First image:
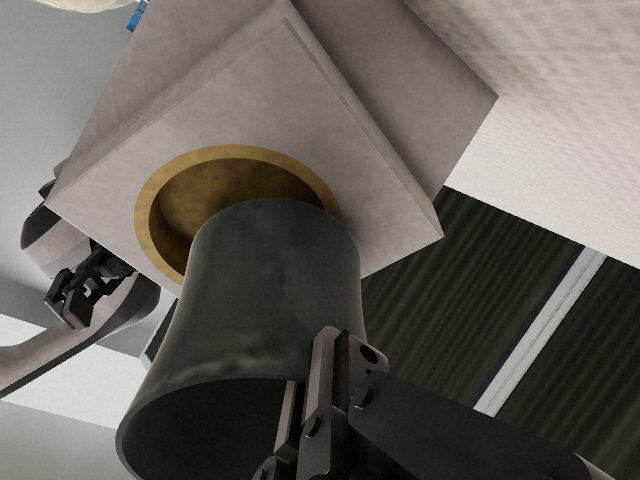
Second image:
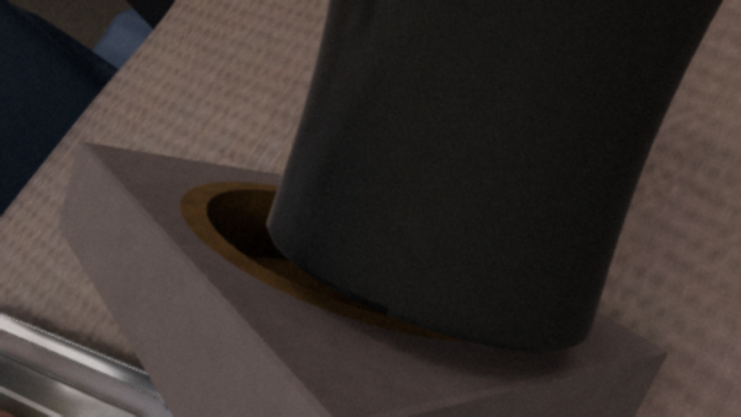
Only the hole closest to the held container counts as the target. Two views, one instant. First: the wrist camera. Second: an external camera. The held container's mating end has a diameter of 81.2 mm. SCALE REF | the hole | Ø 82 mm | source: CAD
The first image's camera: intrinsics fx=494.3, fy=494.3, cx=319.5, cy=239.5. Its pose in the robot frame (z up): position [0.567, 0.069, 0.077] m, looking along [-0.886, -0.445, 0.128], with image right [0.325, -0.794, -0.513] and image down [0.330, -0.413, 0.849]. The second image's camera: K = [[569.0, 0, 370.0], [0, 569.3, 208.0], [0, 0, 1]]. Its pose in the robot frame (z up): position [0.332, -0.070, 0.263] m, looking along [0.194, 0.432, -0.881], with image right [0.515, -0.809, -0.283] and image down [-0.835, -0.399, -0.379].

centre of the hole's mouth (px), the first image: [240, 233]
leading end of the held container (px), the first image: [275, 264]
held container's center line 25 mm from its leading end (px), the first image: [273, 302]
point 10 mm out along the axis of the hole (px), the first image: [239, 248]
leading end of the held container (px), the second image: [423, 272]
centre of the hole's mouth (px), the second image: [355, 246]
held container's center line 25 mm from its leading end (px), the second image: [456, 177]
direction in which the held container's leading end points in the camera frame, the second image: [-0.30, 0.94, 0.18]
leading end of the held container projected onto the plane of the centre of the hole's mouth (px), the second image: [418, 287]
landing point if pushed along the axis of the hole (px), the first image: [275, 258]

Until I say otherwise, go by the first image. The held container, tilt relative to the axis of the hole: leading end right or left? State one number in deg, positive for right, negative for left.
2.4

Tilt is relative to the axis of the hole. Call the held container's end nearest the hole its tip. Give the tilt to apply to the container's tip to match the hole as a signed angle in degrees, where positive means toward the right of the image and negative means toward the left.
-2.4°

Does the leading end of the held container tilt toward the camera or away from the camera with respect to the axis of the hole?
away

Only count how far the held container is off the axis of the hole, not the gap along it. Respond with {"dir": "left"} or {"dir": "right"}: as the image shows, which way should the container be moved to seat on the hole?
{"dir": "left"}

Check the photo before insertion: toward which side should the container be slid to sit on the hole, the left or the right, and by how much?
The left, 17 mm

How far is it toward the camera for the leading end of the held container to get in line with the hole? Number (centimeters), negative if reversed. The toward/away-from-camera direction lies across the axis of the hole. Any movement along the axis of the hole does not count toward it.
1.6

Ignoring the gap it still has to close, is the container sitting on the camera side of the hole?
No

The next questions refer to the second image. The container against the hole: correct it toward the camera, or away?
away
